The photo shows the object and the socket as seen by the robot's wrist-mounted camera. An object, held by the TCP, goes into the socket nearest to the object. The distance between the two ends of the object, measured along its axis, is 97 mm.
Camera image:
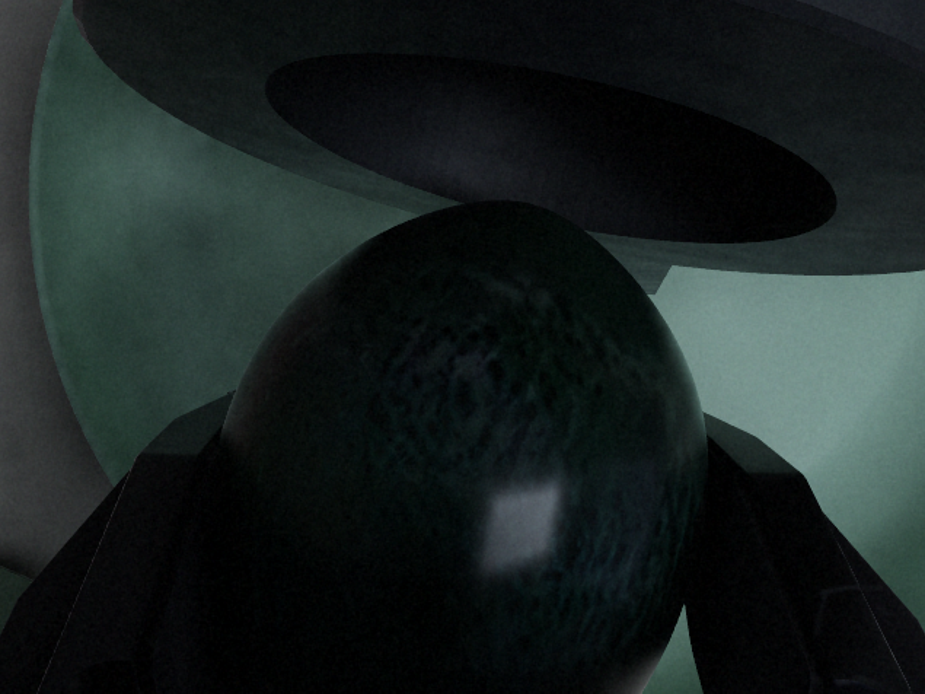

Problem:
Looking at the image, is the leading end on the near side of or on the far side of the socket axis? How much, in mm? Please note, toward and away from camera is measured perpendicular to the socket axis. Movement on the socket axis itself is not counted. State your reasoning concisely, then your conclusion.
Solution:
Leading end at (530, 203), socket at (543, 169)
Gap along the axis ≈ 1.9 mm
Pushed straight in, it lands at (533, 187)
Its miss has a component of 19.8 px to the far side
Scale that way ≈ 2.16 px/mm
Offset = 19.8 / 2.16 = 9.2 mm
Answer: 9.2 mm to the far side
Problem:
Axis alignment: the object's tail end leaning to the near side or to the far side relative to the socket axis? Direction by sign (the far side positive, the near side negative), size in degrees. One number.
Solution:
+11
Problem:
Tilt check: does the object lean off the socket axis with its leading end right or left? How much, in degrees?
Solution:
2° right
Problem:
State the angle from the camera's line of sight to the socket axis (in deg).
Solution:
76
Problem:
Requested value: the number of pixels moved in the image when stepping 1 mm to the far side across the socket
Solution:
2.4
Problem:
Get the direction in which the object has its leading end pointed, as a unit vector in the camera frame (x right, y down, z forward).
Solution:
[0.24, -0.96, -0.15]
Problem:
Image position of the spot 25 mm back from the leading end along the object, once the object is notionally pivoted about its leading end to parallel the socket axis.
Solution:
(484, 417)
